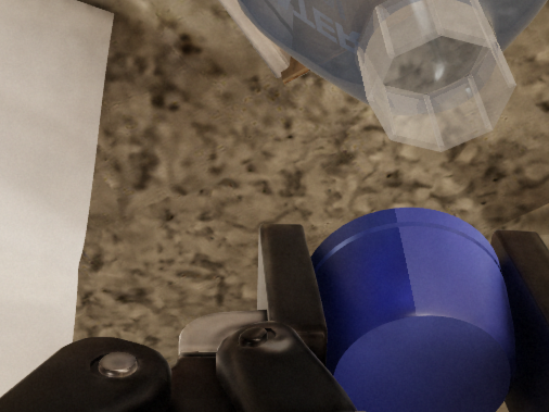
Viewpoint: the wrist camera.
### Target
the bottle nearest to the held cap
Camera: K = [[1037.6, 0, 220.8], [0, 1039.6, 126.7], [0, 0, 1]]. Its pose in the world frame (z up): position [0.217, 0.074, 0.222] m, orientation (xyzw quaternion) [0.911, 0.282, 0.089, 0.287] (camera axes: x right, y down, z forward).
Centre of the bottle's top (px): (441, 92)
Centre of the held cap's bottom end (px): (399, 285)
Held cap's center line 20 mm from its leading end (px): (419, 376)
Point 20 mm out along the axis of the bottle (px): (463, 159)
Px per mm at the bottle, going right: 5.8
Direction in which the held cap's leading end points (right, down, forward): [0.01, -0.51, 0.86]
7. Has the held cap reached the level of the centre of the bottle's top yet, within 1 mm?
No
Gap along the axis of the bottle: 33.9 mm
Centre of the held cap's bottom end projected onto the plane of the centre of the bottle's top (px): (373, 157)
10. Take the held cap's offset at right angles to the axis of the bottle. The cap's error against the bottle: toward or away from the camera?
Away
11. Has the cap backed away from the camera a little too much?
Yes
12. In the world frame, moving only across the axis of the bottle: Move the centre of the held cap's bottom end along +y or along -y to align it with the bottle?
+y
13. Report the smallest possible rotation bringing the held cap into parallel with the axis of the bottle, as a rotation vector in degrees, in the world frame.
[3, 3, 0]
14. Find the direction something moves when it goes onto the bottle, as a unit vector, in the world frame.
[0.00, 0.00, -1.00]
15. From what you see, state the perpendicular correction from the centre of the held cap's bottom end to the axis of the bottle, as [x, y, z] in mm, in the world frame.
[0.7, 18.0, 0.0]
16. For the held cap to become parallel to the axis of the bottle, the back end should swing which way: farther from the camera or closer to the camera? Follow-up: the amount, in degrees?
Farther, 4.1°
